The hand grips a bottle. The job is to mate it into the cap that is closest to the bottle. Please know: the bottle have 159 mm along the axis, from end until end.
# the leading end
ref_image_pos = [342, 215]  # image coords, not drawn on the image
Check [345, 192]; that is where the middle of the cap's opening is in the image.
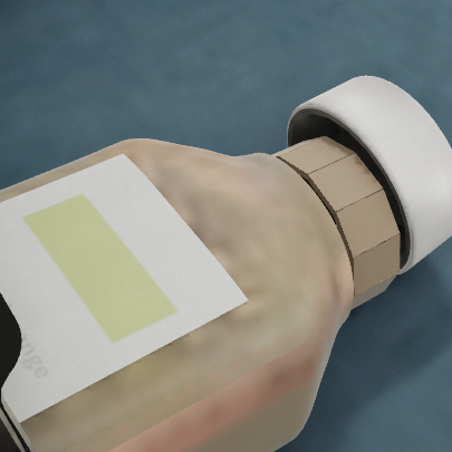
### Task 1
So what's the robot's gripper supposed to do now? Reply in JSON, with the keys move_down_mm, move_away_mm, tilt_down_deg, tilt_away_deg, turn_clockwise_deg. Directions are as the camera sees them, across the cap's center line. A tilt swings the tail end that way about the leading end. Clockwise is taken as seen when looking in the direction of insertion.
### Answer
{"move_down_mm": -3.8, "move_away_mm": -0.4, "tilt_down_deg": 6, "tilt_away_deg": 7, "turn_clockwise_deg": 0}
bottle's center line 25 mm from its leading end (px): [245, 263]
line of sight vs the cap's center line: 64.4°
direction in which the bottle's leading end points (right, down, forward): [0.81, -0.36, 0.46]
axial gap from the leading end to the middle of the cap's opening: 0.3 cm
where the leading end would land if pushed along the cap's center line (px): [354, 208]
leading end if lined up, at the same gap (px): [333, 199]
